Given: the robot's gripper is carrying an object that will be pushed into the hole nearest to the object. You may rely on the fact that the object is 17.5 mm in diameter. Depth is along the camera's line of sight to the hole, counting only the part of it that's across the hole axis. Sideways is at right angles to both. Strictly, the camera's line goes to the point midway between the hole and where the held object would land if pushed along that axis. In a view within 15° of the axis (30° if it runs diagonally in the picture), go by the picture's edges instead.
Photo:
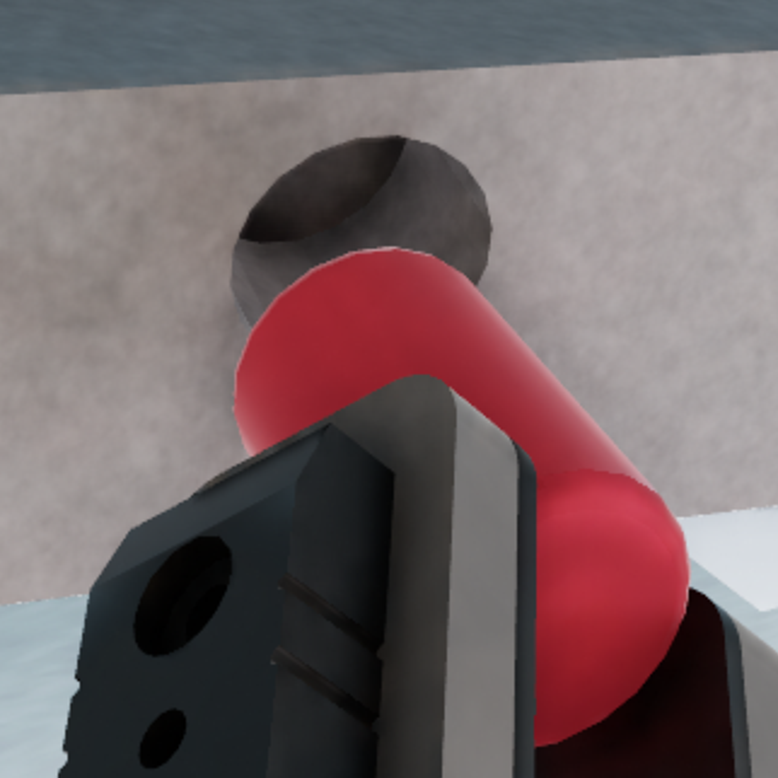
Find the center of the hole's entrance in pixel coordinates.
x=363, y=256
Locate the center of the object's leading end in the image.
x=357, y=363
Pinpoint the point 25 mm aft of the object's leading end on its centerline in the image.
x=525, y=583
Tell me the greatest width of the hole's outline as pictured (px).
273 px
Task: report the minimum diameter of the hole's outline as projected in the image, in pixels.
218 px
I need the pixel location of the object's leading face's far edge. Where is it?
x=411, y=456
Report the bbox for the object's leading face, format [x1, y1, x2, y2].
[227, 239, 482, 483]
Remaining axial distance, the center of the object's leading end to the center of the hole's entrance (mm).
9 mm
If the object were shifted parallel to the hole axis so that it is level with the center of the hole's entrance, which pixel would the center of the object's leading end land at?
x=316, y=289
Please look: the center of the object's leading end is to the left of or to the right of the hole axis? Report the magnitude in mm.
Left, 4 mm
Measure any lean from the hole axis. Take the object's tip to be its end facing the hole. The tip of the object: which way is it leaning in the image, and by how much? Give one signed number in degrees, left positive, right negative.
5°
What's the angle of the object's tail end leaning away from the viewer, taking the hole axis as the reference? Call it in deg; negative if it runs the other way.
-1
